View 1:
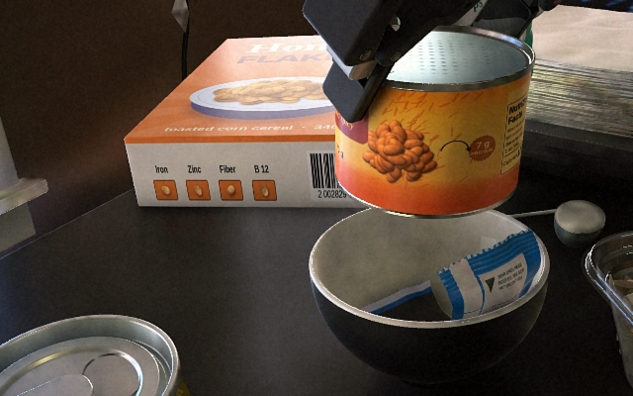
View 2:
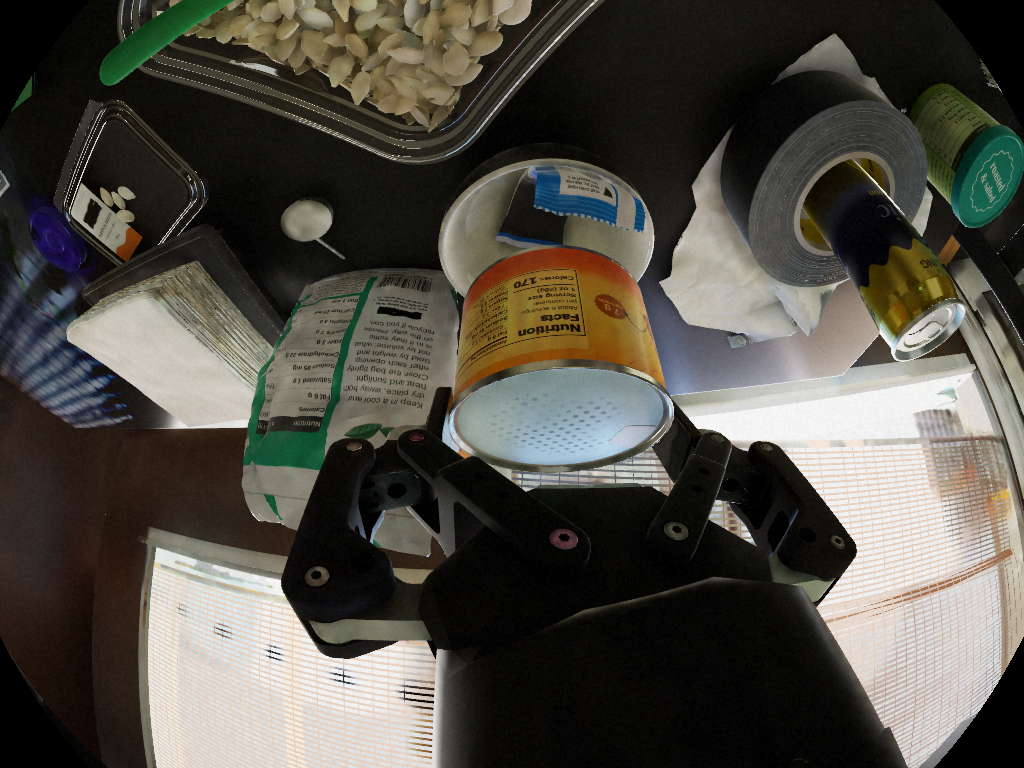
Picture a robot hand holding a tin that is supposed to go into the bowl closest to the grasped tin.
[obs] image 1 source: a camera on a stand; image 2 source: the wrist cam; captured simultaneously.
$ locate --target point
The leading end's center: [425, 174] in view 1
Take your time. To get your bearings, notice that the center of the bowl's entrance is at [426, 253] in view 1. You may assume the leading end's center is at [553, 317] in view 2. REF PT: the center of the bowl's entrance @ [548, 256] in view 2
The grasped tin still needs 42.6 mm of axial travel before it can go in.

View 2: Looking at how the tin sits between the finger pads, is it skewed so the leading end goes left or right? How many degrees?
1° right
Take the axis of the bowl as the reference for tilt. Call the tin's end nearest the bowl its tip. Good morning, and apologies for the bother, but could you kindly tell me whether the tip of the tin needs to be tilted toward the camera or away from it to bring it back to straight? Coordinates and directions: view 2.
Toward
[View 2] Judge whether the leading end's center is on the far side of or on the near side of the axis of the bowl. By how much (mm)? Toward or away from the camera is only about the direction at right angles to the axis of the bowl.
0.1 mm to the far side
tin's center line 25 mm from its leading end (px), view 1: [427, 124]
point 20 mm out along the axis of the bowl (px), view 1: [425, 217]
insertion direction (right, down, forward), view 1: [0.08, 0.89, 0.45]
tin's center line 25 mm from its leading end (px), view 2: [556, 360]
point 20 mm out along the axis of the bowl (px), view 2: [551, 282]
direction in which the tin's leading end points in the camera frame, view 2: [0.01, -0.84, 0.55]
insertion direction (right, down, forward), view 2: [-0.02, -0.87, 0.50]
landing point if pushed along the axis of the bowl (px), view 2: [546, 256]
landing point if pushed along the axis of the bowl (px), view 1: [426, 252]
